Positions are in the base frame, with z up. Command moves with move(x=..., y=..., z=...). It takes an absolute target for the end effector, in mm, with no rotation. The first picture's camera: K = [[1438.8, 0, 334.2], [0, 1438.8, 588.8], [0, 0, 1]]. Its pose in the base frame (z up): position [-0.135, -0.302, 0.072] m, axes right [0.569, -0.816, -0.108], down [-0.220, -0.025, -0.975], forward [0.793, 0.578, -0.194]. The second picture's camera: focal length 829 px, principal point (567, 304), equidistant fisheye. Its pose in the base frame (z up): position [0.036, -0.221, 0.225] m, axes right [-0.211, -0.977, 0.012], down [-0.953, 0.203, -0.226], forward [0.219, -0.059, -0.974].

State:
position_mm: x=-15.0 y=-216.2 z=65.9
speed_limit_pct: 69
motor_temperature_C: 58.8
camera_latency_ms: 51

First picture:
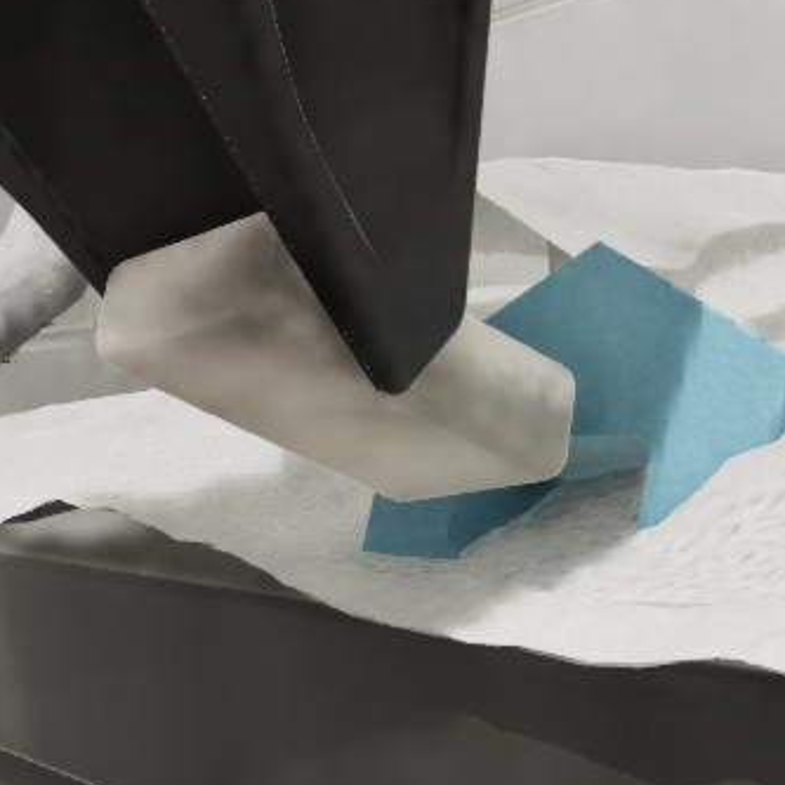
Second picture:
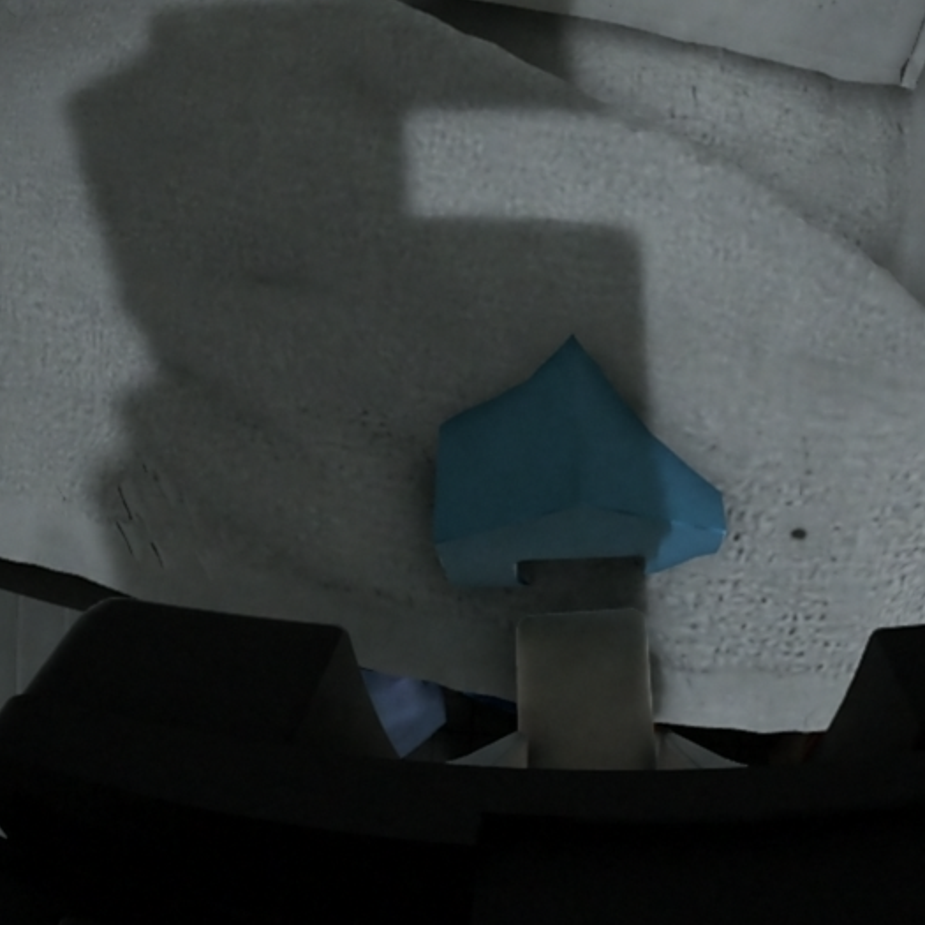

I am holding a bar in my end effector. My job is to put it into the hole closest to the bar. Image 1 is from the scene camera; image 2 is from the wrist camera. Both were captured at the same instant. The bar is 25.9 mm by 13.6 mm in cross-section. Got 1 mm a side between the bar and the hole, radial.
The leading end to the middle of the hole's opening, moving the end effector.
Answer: move(x=-6.3, y=-217.8, z=57.8)
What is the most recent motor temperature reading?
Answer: 58.8 C
